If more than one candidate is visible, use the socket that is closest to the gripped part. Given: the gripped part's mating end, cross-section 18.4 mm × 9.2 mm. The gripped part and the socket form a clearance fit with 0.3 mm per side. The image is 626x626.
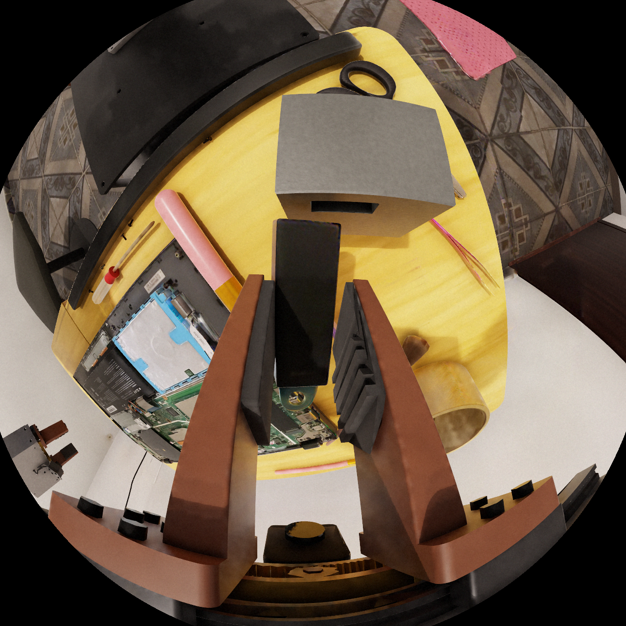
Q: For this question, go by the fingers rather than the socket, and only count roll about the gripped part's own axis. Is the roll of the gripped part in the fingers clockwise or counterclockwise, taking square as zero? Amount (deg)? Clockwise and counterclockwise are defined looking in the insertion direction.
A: 12.7° clockwise

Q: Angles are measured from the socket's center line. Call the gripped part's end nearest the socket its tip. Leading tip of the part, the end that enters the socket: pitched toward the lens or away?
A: Toward the lens

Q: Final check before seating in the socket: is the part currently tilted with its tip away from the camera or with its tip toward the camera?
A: It is tilted with its tip 13.8° toward the camera.

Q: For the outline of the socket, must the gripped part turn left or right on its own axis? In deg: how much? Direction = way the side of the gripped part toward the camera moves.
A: 18.9° left

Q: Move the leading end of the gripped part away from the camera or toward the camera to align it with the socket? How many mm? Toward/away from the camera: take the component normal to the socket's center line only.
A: 0.8 mm away

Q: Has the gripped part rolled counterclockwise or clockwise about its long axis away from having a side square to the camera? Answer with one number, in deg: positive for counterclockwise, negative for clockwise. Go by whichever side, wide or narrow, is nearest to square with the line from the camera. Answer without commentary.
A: -15.1

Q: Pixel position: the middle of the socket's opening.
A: (343, 207)

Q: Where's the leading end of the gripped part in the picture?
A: (306, 220)

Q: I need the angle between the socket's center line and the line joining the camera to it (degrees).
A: 70.4

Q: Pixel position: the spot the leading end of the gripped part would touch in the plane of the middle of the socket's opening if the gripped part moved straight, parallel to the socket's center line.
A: (306, 206)
